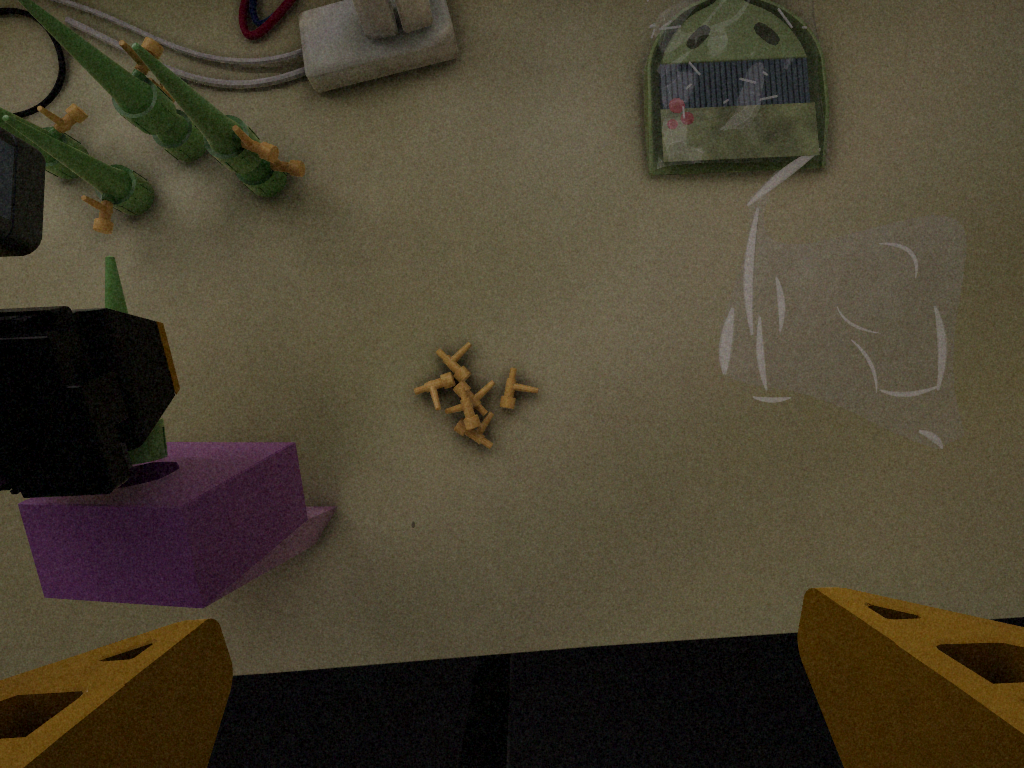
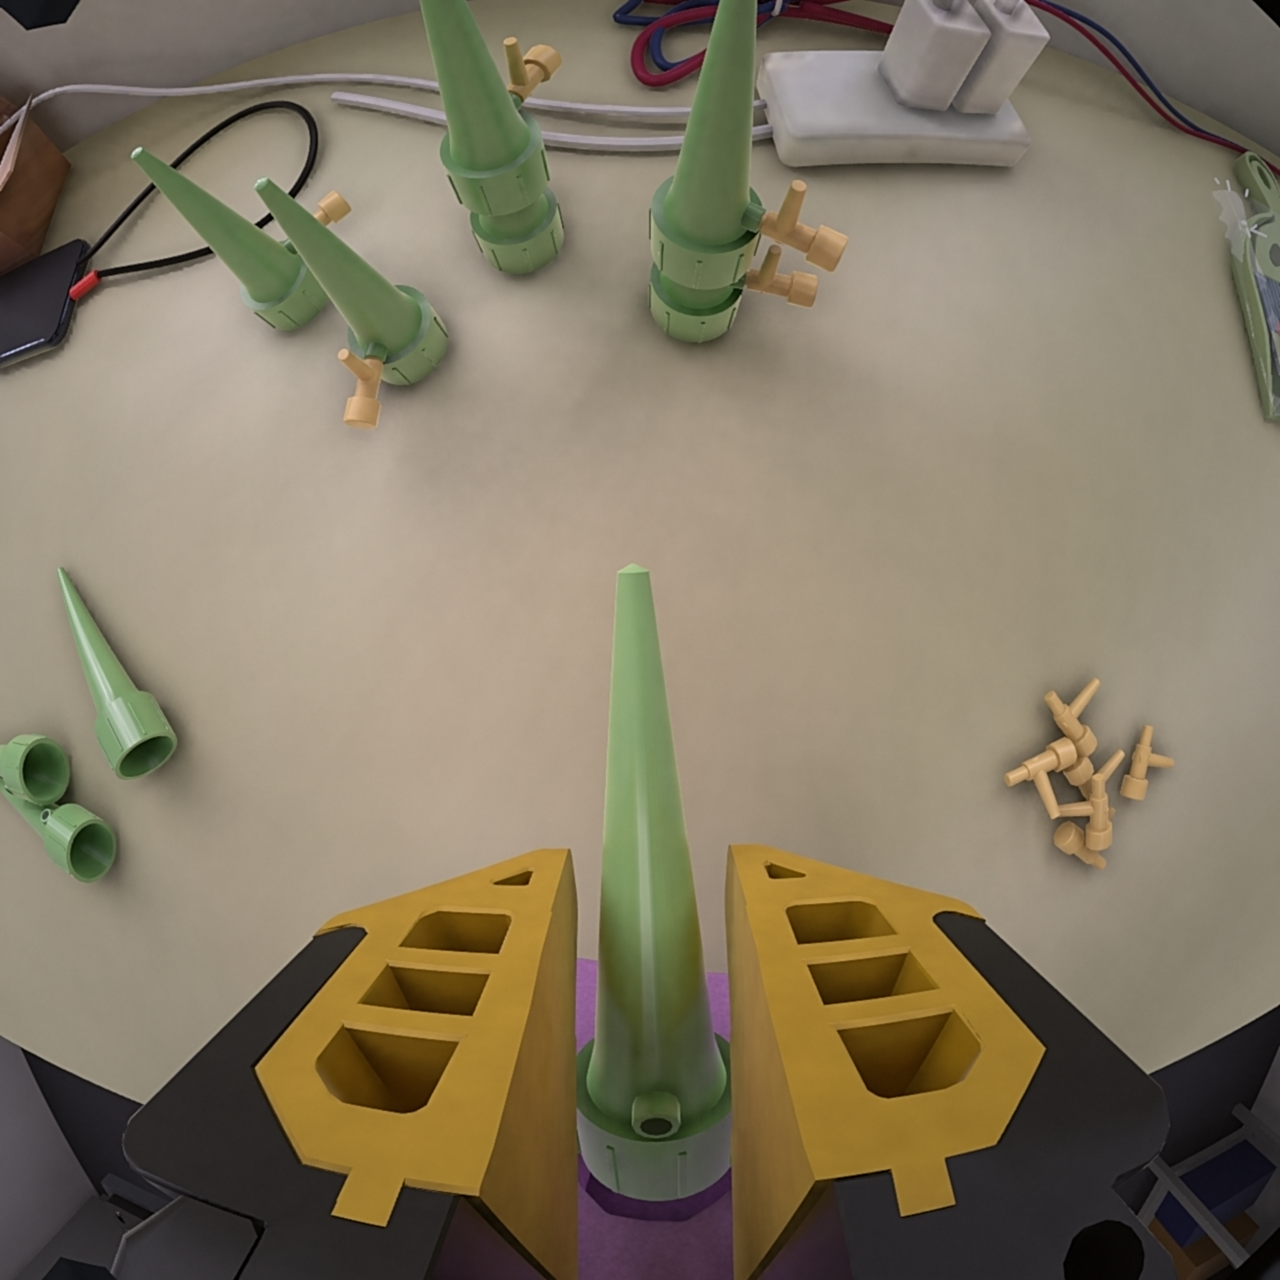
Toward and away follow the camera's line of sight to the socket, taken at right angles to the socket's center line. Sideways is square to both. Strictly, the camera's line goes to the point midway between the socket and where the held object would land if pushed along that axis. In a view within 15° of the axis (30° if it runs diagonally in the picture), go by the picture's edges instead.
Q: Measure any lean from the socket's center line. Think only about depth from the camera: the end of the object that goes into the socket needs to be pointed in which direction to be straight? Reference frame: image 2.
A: Away from the camera
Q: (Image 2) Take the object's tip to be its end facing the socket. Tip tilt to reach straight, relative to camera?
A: 8.2° away from the camera.
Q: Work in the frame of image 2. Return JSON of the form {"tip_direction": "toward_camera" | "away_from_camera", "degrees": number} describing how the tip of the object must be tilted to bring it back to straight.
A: {"tip_direction": "away_from_camera", "degrees": 8.2}
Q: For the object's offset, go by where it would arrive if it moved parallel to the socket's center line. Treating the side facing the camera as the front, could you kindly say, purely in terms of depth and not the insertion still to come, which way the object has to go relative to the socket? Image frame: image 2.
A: Toward the back
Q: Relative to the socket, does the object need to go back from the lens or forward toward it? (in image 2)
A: Back from the lens, 2.7 mm.
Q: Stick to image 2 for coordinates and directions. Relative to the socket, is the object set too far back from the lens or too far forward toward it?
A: Too far forward toward the lens, 2.7 mm.
